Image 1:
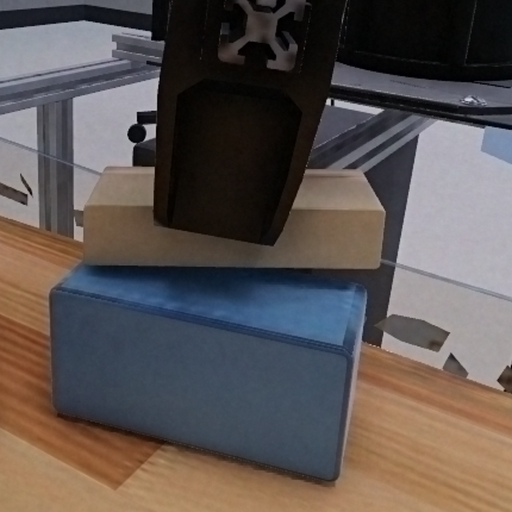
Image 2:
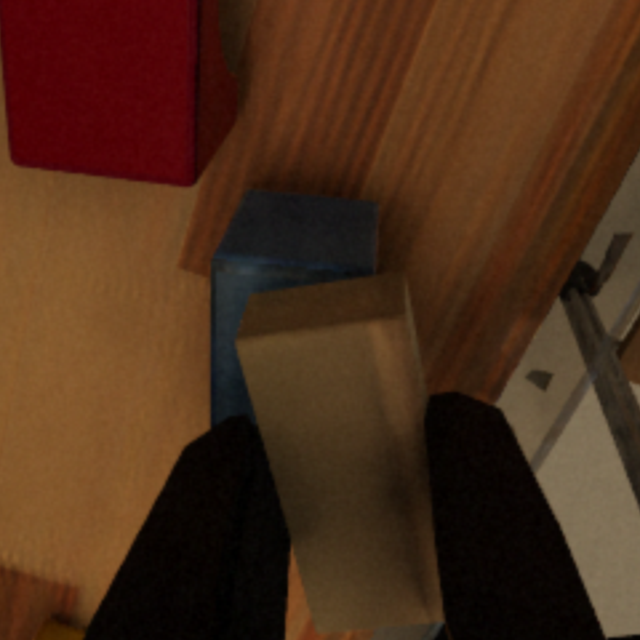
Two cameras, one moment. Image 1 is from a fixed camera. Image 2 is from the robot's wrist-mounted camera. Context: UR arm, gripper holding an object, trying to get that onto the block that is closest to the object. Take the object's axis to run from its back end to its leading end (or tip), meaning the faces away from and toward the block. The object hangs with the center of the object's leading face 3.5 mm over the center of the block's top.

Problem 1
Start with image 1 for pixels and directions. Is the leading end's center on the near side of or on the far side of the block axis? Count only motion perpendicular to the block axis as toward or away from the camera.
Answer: far side
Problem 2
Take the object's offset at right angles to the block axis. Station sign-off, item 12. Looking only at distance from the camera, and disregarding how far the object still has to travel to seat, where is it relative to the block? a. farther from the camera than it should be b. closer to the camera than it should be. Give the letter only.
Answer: a
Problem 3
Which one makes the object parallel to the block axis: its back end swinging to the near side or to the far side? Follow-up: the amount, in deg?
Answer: 1 degree to the near side
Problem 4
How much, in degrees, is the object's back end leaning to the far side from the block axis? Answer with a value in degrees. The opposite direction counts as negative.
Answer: 1
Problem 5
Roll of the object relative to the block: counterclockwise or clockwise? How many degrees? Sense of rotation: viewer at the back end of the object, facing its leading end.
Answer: 16 degrees counterclockwise
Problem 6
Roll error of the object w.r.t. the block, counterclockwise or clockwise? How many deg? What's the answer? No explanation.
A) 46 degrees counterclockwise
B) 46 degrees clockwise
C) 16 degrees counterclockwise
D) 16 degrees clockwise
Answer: C
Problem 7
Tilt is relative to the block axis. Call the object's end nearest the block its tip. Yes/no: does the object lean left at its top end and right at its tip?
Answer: yes
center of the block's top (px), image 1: (213, 285)
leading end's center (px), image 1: (230, 242)
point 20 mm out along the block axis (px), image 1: (220, 192)
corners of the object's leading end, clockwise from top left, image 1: (103, 218), (358, 222), (379, 270), (82, 265)
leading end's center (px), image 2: (360, 432)
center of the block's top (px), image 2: (284, 412)
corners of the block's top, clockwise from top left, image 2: (207, 259), (377, 276), (348, 539), (206, 524)
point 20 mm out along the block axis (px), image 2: (264, 504)
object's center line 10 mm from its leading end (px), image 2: (357, 475)
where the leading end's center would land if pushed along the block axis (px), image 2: (361, 418)
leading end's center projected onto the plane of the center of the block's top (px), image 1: (229, 257)
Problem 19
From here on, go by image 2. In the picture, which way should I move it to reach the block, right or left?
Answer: left
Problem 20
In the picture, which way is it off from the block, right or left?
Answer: right
